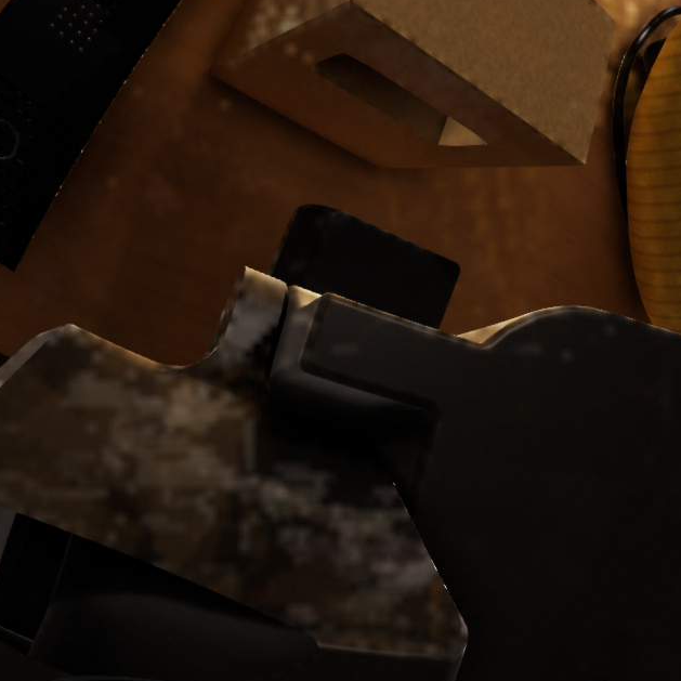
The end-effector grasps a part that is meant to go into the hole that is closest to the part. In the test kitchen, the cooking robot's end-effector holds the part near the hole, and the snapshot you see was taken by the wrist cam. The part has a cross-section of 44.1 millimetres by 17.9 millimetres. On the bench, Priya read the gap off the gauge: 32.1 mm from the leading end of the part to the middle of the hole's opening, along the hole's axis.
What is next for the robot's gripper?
Swing the part's rear end 3° nearer to the camera, pivoting on its leading end. Turn it 7° anticlockwise, as seen from its rear end. Shift the part 7 mm to the left. Then slide it straight in.
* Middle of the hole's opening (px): (399, 105)
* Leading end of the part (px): (383, 233)
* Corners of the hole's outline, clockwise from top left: (304, 66), (346, 51), (491, 144), (440, 147)
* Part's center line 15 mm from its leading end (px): (361, 290)
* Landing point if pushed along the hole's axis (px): (427, 115)
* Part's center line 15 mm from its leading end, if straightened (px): (361, 291)
